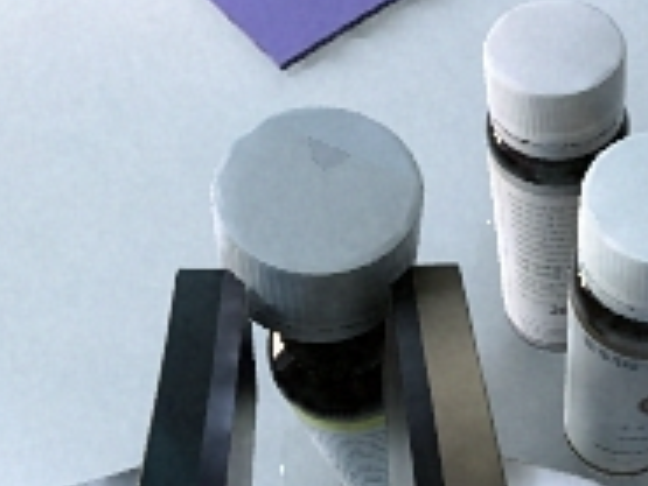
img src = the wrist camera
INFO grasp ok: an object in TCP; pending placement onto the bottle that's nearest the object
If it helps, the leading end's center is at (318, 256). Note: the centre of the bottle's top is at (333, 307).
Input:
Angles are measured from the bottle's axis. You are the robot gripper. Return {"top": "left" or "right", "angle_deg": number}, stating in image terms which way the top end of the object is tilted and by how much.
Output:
{"top": "right", "angle_deg": 12}

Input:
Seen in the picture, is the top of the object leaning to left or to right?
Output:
right

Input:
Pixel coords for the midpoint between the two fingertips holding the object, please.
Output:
(320, 331)

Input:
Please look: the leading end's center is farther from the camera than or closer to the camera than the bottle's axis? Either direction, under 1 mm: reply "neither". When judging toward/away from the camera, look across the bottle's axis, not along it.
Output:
Closer

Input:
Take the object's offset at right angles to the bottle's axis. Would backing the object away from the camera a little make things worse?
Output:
No

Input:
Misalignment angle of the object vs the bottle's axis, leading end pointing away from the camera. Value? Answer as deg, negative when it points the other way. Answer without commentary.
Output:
7

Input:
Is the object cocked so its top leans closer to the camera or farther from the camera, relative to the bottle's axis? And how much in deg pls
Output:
7° closer

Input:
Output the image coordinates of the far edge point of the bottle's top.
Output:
(313, 261)

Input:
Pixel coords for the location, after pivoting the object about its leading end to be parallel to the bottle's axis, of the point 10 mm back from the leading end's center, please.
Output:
(295, 203)

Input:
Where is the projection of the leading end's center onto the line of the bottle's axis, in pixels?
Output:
(301, 235)

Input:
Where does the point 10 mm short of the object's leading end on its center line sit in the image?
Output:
(317, 205)

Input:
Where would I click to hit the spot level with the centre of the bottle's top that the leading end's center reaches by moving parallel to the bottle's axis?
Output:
(348, 326)

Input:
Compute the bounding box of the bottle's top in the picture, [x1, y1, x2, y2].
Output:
[273, 255, 394, 362]
